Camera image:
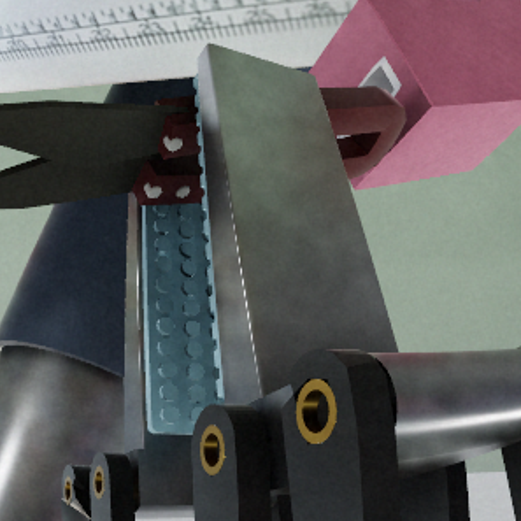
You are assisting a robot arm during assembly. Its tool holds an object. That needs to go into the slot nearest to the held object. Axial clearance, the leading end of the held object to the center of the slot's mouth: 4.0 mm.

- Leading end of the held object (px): (386, 131)
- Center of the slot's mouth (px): (363, 106)
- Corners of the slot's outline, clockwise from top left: (379, 63), (395, 90), (347, 146), (334, 120)
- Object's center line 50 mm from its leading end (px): (228, 147)
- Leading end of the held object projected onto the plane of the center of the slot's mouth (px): (397, 130)
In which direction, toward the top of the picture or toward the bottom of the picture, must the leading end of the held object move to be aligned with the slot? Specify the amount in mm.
Up, 7.1 mm
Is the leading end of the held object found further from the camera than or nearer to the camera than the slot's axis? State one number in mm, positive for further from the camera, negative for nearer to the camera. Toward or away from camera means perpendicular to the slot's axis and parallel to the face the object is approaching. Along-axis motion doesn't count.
-12.8
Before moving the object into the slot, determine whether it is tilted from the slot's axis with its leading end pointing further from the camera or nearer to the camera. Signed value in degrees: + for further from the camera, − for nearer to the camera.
+8
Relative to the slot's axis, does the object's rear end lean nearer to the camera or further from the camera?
Nearer
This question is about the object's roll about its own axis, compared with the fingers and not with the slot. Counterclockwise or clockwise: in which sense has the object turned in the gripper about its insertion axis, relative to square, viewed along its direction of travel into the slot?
Counterclockwise
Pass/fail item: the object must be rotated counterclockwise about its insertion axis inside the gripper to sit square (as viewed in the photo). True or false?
False
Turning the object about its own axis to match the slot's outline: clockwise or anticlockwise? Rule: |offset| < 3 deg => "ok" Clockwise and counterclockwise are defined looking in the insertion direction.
Clockwise
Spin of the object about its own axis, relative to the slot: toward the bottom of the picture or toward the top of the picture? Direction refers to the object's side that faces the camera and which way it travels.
Up
